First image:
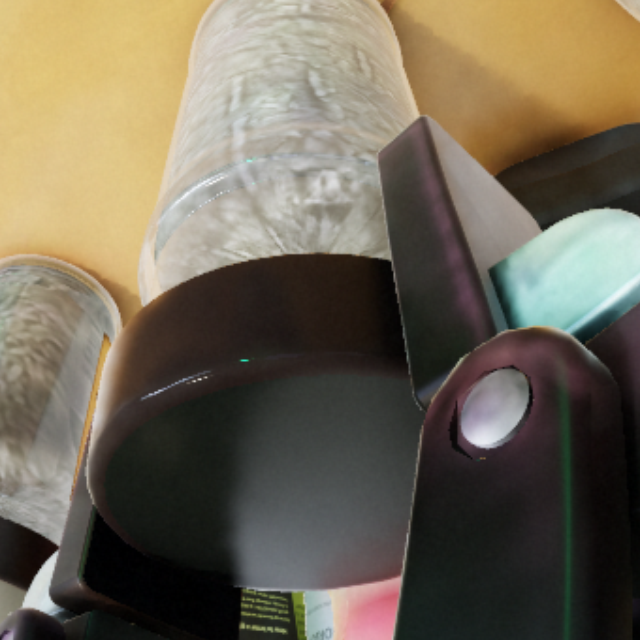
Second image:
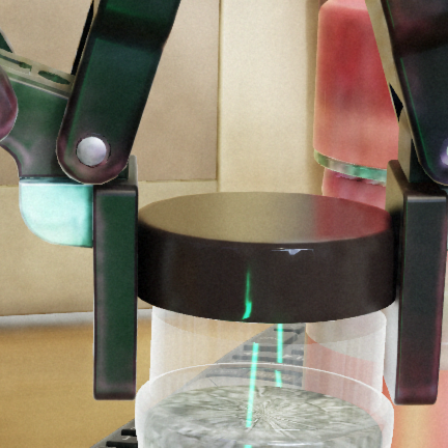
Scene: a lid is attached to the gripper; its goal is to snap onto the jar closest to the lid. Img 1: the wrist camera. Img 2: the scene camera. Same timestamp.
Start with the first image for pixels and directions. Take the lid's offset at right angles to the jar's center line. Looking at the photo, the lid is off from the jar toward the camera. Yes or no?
Yes

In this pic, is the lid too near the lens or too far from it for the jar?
Too near
